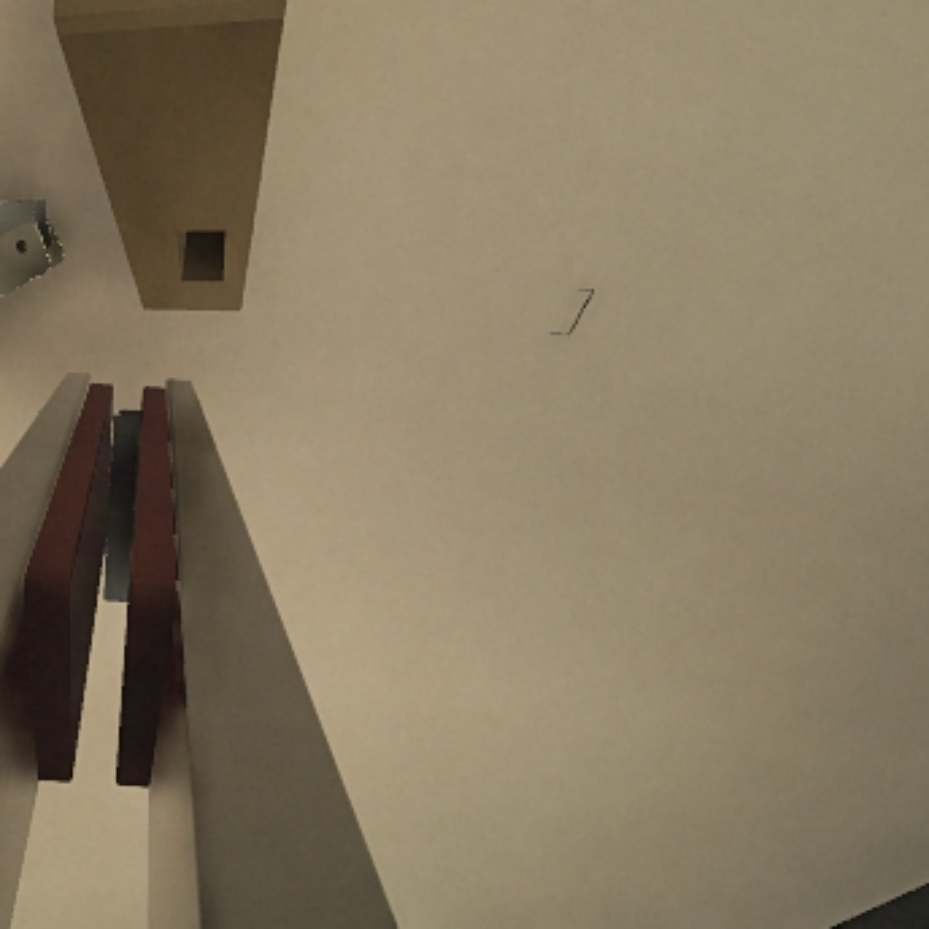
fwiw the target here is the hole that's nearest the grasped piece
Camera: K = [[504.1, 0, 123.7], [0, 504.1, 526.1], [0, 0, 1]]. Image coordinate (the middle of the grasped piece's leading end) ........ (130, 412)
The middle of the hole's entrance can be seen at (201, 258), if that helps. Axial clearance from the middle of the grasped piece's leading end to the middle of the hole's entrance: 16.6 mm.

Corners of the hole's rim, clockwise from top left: (175, 230), (225, 230), (223, 281), (181, 281)
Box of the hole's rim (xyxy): [175, 230, 225, 281]
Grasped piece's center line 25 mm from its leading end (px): (119, 581)
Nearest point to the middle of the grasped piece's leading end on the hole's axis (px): (188, 401)
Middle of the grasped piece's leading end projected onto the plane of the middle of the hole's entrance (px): (141, 289)

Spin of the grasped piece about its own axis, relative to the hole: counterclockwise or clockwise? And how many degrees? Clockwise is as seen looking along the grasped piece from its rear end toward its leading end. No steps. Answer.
Clockwise, 8.5 degrees

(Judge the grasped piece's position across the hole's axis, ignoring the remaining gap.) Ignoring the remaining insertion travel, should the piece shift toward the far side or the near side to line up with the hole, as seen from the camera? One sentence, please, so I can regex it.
It should shift toward the near side.

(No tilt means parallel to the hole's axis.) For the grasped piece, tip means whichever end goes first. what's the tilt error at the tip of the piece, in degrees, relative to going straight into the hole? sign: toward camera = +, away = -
+15.9°

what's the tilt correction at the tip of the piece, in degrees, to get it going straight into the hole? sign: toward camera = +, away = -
-15.9°

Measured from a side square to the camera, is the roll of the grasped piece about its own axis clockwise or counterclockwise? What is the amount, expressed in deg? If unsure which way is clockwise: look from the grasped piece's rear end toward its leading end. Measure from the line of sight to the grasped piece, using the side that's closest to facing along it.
Counterclockwise, 1.4 degrees
